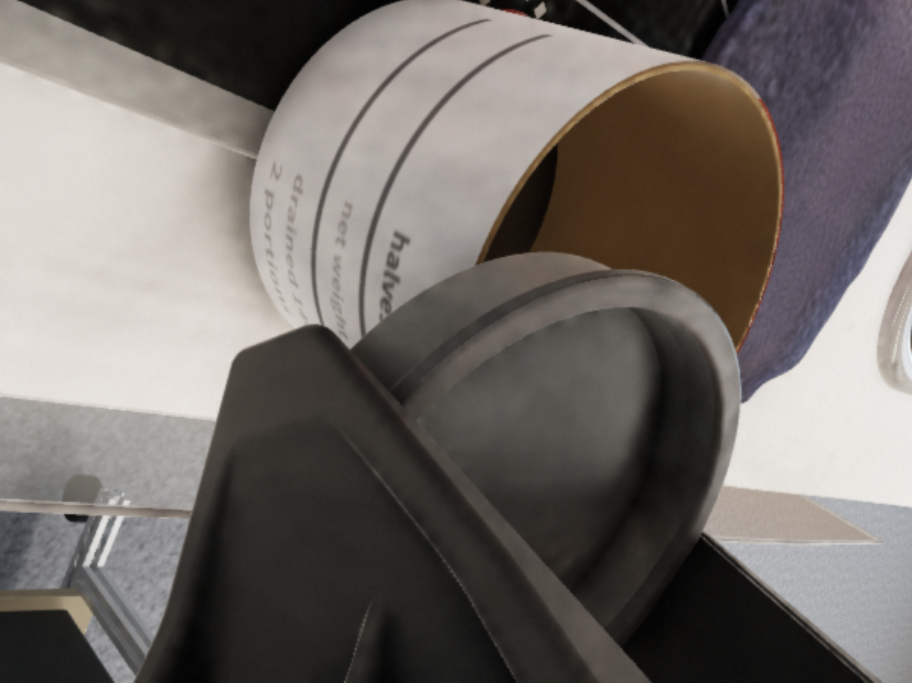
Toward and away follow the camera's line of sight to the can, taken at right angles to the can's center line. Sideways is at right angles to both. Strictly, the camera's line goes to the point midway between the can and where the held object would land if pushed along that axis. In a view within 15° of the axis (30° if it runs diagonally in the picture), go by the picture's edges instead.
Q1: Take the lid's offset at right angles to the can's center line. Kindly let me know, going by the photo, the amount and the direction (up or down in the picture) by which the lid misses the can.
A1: Down, 30.8 mm
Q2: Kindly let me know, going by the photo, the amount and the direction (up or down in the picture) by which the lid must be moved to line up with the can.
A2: Up, 30.8 mm
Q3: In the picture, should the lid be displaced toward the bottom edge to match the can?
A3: No
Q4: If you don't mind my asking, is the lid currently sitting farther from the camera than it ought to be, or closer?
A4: closer
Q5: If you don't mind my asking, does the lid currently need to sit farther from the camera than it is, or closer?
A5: farther
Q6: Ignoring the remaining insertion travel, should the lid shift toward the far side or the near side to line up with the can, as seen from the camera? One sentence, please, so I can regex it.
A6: It should shift toward the far side.
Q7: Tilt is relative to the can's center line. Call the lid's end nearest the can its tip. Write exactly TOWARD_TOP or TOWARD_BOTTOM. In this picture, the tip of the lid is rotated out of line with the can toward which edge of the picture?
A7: TOWARD_TOP
